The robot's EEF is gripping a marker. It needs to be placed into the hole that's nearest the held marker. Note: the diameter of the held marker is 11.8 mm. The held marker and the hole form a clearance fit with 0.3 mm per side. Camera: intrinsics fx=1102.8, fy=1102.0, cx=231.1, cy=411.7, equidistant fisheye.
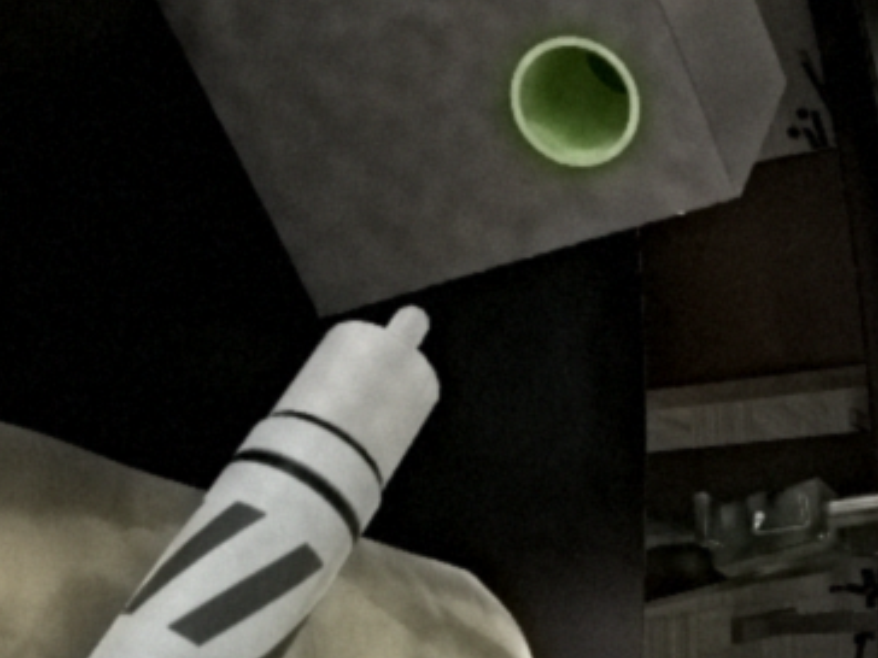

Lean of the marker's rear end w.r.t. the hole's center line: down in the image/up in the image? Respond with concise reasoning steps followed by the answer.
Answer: Leading end at (418, 311)
30 mm back along its center line: (242, 577)
If it were straight, that would be at (241, 497)
The difference has a component of 95.5 px down in the image
At about 10.2 px/mm, that's 95.5 / 10.2 = 9.4 mm
Its rear end leans asin(9.4 / 30) = 18° that way, so its leading end points up in the image
Final answer: Down

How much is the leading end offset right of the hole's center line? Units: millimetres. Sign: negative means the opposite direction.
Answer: -3.6

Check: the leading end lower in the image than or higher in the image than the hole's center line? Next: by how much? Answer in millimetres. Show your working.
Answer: Leading end at (418, 311), hole at (574, 102)
Gap along the axis ≈ 31.1 mm
Pushed straight in, it lands at (529, 194)
Its miss has a component of 100.4 px down in the image
Scale that way ≈ 8.52 px/mm
Offset = 100.4 / 8.52 = 11.8 mm
Final answer: 11.8 mm lower
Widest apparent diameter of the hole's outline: 118 px
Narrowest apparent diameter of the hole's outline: 105 px
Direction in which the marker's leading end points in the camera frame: [0.53, -0.71, 0.46]
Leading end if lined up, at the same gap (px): (470, 201)
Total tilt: 18°
